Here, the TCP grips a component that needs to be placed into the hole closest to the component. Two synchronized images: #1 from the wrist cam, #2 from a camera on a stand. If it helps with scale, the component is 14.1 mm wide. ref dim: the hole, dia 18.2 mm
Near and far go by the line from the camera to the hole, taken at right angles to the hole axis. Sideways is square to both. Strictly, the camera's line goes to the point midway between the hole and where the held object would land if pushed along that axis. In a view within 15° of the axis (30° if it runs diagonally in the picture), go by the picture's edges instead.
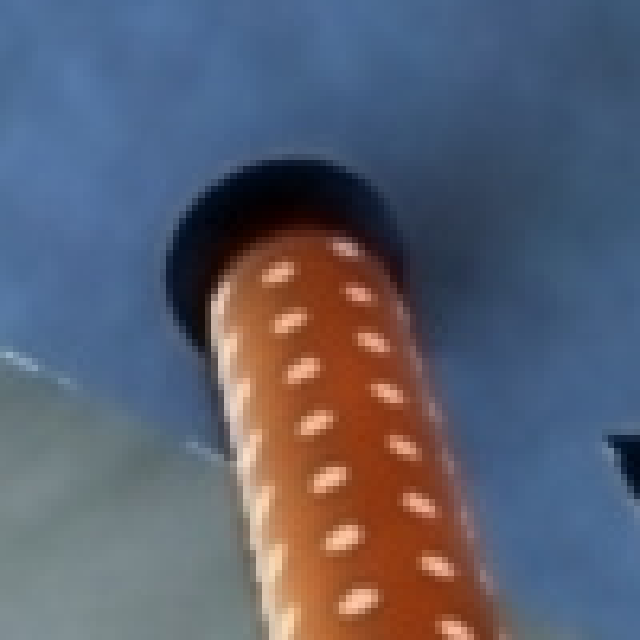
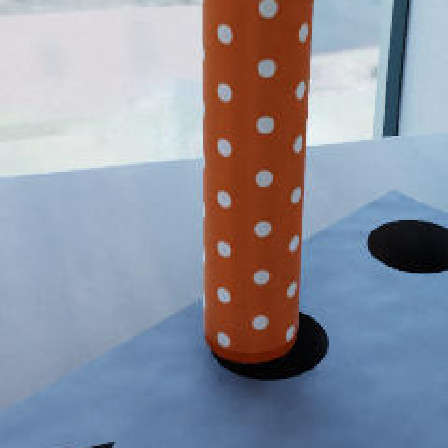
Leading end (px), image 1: (302, 307)
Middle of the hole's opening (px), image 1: (286, 270)
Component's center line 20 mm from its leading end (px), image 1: (334, 433)
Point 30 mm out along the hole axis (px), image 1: (359, 463)
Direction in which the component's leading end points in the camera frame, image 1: [-0.01, -0.58, 0.82]
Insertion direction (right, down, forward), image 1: [-0.06, -0.58, 0.82]
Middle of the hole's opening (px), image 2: (269, 341)
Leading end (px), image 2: (250, 338)
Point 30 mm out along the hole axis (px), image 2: (271, 169)
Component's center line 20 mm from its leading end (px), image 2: (253, 223)
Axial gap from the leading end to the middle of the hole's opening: 0.0010 m
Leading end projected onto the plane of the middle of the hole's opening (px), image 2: (250, 343)
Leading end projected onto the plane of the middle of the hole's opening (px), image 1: (300, 301)
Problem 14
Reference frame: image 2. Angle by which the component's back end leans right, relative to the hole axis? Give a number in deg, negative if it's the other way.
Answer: +1
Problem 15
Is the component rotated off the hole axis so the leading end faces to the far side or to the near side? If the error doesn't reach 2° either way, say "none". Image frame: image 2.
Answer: Near side
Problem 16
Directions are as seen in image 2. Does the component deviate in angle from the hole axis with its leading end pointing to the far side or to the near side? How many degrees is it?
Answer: Near side, 3°
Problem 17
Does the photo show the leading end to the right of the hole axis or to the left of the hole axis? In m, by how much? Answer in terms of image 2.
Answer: Left, 0.0028 m
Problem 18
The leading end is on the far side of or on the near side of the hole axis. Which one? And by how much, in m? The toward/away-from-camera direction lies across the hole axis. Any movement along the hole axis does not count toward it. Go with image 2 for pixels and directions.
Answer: Near side, 0.0005 m
